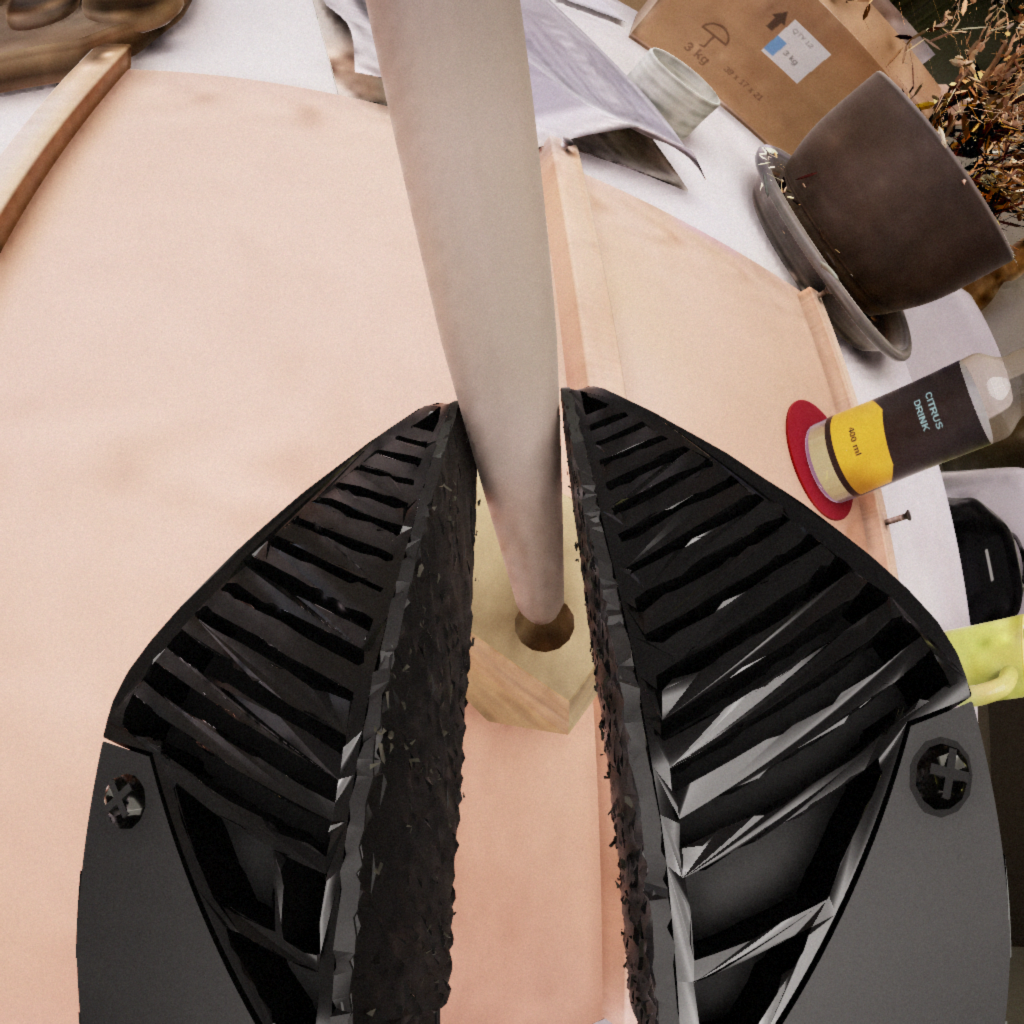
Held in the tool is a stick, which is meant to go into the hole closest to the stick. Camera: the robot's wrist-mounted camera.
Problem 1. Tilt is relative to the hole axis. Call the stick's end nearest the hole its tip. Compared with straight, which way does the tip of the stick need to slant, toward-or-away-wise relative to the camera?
Away from the camera

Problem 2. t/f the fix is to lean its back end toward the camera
true

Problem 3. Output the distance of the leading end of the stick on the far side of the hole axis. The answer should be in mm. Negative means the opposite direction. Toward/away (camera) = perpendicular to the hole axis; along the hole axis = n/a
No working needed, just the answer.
0

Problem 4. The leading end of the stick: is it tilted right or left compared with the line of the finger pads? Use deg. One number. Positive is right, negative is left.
0
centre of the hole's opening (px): (544, 623)

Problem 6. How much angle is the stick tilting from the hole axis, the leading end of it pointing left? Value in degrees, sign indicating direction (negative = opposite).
-1

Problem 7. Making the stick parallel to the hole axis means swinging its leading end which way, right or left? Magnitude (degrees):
left, 1 deg
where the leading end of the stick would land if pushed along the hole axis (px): (543, 622)
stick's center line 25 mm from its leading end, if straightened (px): (534, 547)
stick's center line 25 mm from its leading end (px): (529, 527)
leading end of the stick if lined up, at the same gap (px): (543, 611)
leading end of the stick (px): (541, 610)
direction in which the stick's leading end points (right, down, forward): [0.12, 0.65, 0.75]
